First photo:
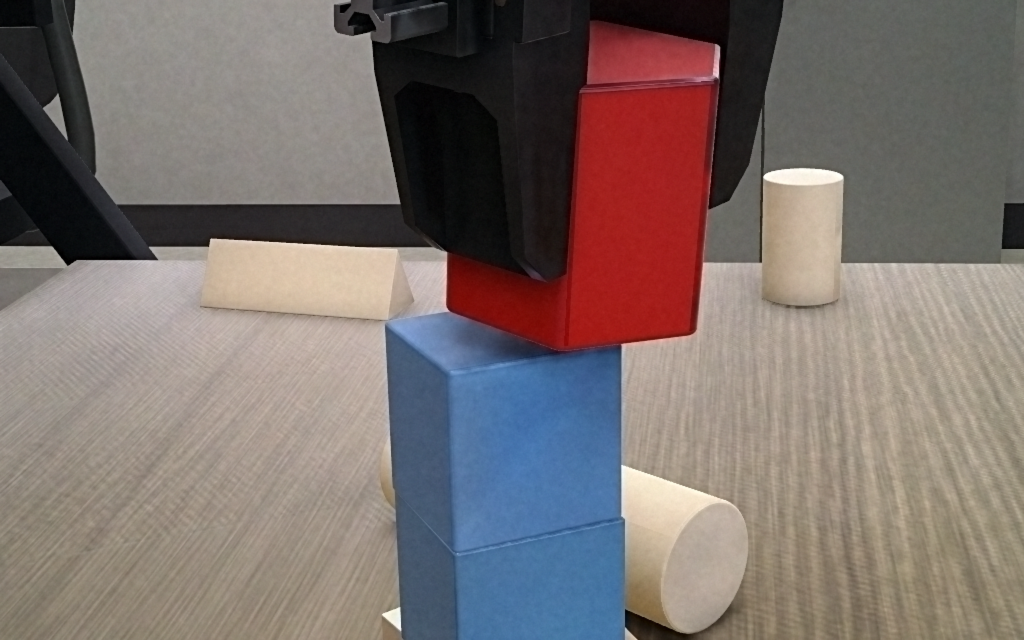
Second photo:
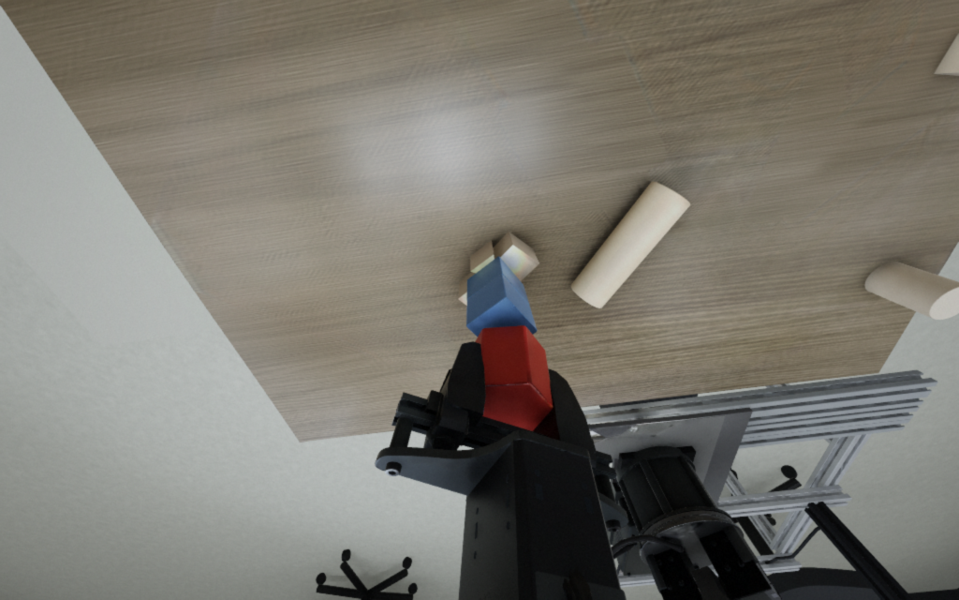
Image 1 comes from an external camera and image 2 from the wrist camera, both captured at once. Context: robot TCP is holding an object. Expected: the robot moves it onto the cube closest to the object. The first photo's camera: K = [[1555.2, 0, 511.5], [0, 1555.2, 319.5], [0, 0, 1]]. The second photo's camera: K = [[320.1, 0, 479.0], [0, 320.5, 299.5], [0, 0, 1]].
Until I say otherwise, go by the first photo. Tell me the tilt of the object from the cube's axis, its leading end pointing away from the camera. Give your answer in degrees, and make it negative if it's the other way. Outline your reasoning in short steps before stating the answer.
If it were straight, the object would be seen about 74° from end-on
It's seen about 68° from end-on
Its rear end leans 74 - 68 = 6° nearer to the camera, so its leading end points further from the camera
Answer: +6
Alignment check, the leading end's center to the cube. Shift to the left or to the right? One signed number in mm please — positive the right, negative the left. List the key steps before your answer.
Leading end at [577, 296], cube at [500, 329]
Gap along the axis ≈ 5.6 mm
Pushed straight on, it lands at [577, 329]
Its miss has a component of 77.8 px to the right
Scale that way ≈ 6.12 px/mm
Offset = 77.8 / 6.12 = 12.7 mm
Answer: -12.7
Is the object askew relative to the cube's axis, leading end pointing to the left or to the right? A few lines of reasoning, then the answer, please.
Leading end at [577, 296]
30 mm back along its center line: [587, 117]
If it were straight, that would be at [573, 112]
The difference has a component of 13.3 px to the right
At about 6.44 px/mm, that's 13.3 / 6.44 = 2.1 mm
Its rear end leans asin(2.1 / 30) = 4° that way, so its leading end points to the left
Answer: Left
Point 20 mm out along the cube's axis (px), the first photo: [495, 210]
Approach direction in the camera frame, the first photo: [0.03, 0.95, 0.30]
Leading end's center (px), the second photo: [506, 352]
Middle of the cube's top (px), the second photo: [502, 329]
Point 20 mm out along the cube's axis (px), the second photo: [505, 350]
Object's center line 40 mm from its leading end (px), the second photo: [507, 411]
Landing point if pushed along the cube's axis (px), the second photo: [505, 346]
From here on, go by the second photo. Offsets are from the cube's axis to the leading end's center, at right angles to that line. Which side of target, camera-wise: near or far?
Far.
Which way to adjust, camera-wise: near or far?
Near.
